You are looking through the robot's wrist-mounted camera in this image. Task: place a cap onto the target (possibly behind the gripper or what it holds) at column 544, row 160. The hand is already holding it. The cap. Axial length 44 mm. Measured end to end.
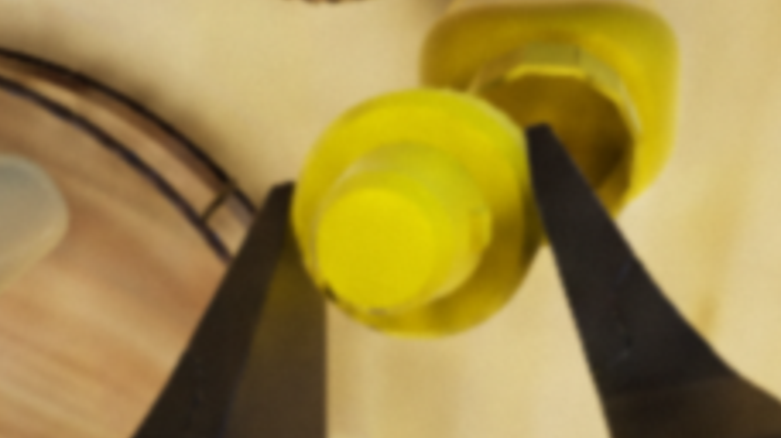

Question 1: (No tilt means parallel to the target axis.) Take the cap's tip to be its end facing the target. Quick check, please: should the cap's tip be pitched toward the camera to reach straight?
Yes
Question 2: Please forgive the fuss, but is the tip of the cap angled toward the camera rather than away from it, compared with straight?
No
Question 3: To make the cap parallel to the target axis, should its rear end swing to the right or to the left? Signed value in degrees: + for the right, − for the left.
+5
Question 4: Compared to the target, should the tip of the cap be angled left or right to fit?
Left.
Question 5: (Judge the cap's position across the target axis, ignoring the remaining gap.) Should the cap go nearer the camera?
Yes
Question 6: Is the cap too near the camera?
No
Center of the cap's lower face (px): [432, 204]
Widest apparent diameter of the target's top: 195 px
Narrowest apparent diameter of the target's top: 182 px
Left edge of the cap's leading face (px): [320, 179]
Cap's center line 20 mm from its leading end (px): [410, 221]
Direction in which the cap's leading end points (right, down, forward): [0.12, -0.16, 0.98]
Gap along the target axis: 6.7 mm
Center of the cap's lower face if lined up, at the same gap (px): [543, 173]
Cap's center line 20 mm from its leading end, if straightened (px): [415, 253]
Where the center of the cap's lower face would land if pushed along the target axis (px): [437, 190]
